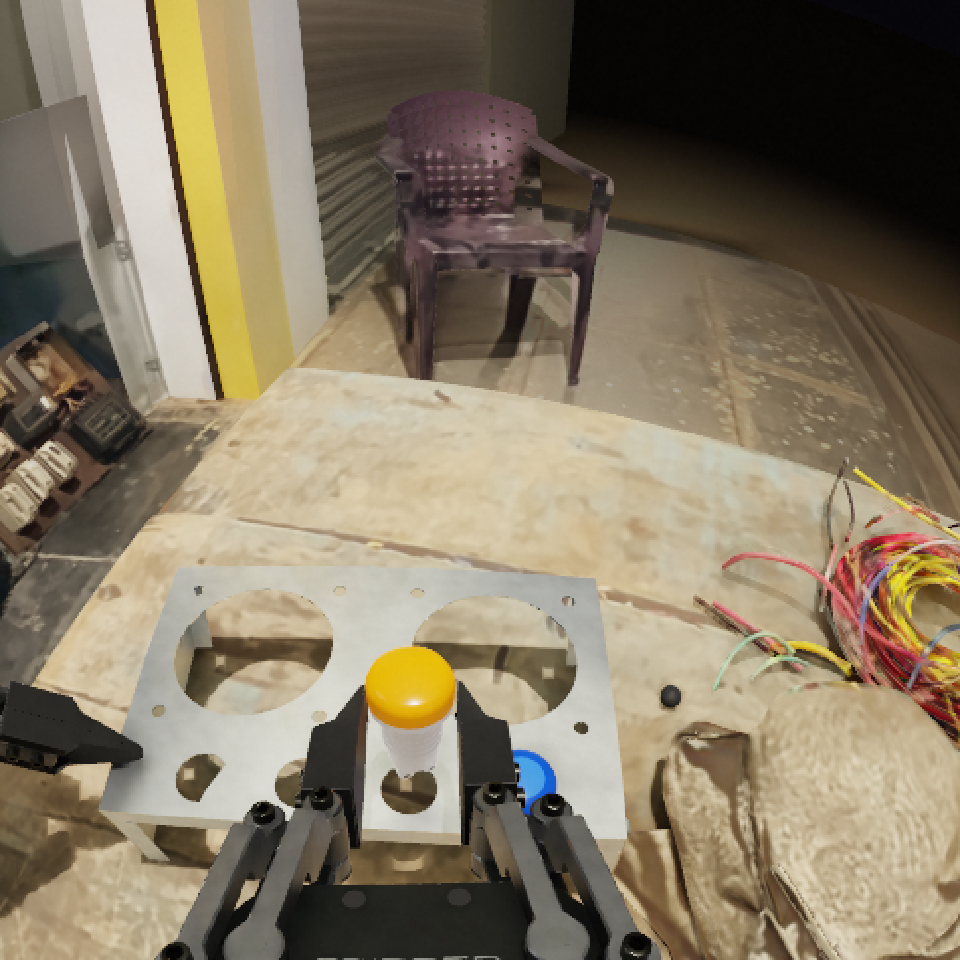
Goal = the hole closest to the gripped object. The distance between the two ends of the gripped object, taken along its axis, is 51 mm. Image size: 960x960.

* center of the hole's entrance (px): (409, 788)
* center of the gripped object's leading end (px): (413, 763)
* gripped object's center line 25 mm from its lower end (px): (411, 723)
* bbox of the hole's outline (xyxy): [380, 763, 437, 813]
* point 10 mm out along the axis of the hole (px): (408, 775)
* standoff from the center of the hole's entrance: 0.0150 m
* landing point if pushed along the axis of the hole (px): (413, 783)
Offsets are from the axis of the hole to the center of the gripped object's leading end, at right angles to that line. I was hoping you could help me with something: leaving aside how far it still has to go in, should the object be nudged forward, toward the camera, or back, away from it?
forward
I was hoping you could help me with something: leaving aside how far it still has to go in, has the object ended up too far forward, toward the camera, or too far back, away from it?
back
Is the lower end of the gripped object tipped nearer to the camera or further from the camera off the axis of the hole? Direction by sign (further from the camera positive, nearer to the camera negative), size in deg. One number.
-2
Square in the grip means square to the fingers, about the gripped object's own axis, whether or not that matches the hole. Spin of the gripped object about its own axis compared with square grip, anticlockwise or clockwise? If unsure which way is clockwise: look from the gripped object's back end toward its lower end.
anticlockwise
